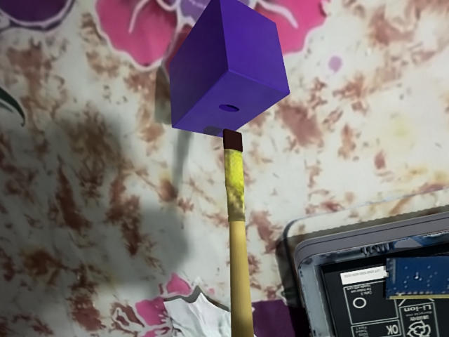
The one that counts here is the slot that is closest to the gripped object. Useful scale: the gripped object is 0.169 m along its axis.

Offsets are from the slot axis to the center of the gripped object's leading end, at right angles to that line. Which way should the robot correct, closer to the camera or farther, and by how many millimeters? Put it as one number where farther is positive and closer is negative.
-1.6 mm
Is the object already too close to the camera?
No
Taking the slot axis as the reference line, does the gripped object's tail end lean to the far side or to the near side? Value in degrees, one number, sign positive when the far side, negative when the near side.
-1
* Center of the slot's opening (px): (229,108)
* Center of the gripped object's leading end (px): (232,131)
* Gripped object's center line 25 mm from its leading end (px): (234,184)
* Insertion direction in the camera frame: [-0.10, -0.95, 0.29]
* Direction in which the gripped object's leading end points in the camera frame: [-0.04, -0.95, 0.31]
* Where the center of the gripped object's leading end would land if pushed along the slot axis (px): (229,110)
